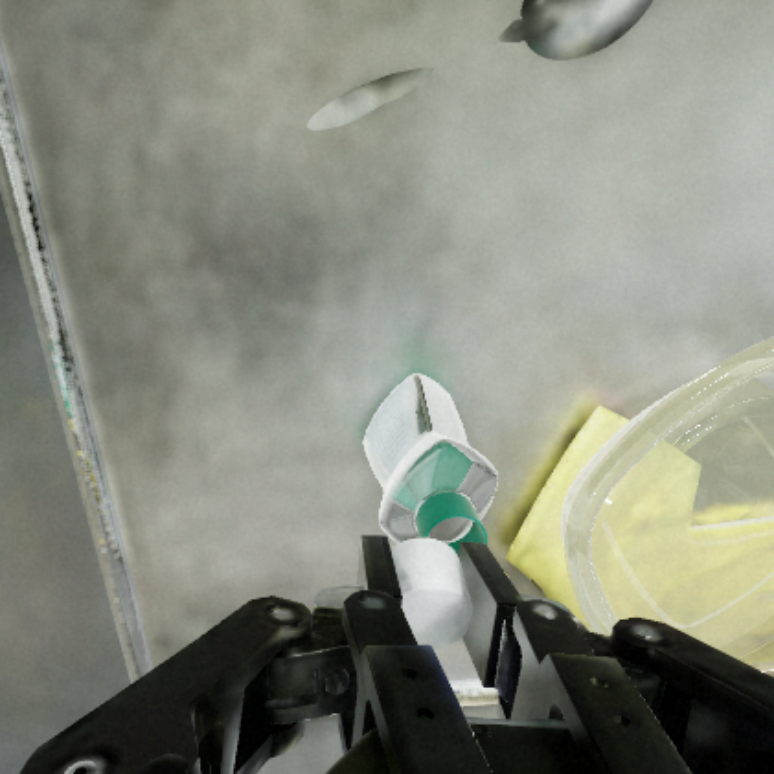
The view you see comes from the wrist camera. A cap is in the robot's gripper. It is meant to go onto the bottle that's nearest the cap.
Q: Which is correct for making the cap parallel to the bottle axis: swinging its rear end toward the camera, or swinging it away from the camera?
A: toward
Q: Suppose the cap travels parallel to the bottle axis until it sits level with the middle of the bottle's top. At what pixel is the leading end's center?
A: (408, 531)
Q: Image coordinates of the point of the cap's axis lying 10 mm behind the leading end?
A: (423, 596)
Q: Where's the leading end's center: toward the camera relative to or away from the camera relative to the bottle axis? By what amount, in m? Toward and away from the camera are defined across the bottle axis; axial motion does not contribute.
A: 0.009 m toward
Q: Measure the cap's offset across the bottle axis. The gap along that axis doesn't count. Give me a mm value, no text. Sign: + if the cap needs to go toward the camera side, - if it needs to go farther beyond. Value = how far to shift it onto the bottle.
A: -9
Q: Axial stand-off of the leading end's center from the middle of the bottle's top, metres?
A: 0.022 m
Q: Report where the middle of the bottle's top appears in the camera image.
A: (455, 543)
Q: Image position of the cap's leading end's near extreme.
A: (406, 539)
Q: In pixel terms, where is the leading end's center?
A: (418, 570)
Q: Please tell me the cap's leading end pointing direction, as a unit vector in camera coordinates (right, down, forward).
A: [-0.03, -0.55, 0.83]
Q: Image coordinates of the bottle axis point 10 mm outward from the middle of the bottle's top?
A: (462, 560)
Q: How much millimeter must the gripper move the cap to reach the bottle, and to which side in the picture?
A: 13 mm to the right
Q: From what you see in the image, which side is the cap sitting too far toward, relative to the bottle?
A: The left
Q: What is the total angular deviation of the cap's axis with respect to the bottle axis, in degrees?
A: 10
